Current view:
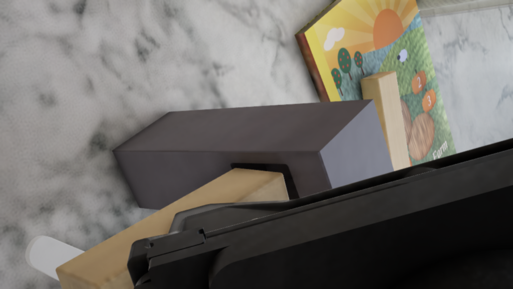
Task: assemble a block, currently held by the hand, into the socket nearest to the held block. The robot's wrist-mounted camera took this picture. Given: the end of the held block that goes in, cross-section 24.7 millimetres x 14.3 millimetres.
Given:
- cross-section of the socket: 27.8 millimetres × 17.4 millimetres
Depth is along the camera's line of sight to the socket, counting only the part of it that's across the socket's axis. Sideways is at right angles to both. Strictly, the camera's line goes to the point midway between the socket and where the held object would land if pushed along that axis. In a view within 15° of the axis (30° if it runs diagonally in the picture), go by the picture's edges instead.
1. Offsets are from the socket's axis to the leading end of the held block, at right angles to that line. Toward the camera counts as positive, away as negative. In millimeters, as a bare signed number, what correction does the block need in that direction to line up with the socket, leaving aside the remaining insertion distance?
-2.0
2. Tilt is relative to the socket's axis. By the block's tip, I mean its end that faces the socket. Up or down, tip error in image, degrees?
Down 9°
